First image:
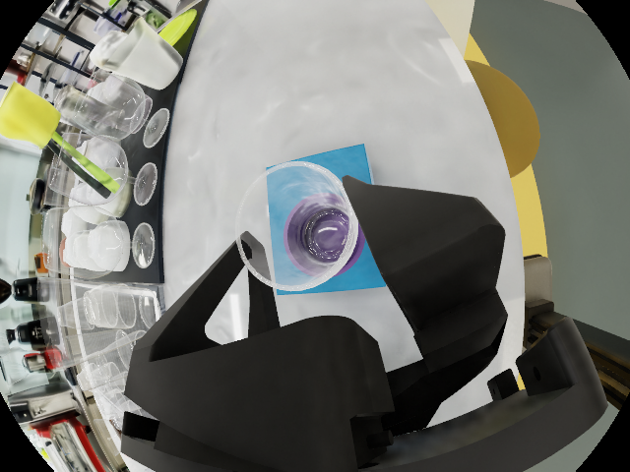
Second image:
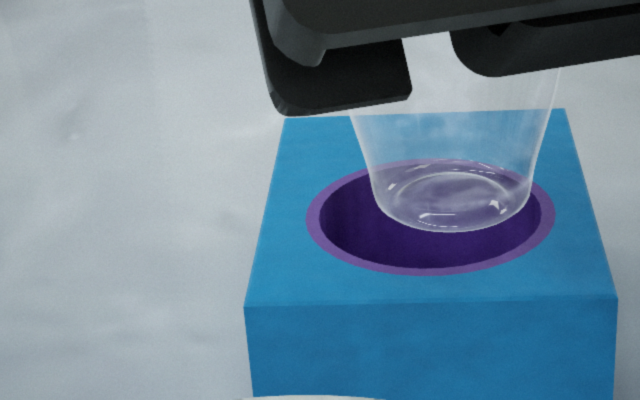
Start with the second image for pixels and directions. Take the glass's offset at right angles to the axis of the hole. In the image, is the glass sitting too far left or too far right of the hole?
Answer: Right
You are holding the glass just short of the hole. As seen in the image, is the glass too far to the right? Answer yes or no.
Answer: Yes
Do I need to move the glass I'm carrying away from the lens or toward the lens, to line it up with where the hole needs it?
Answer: I need to move it away from the lens.
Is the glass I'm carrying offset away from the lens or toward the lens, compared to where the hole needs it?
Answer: It's offset toward the lens.
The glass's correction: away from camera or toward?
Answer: Away from the camera.
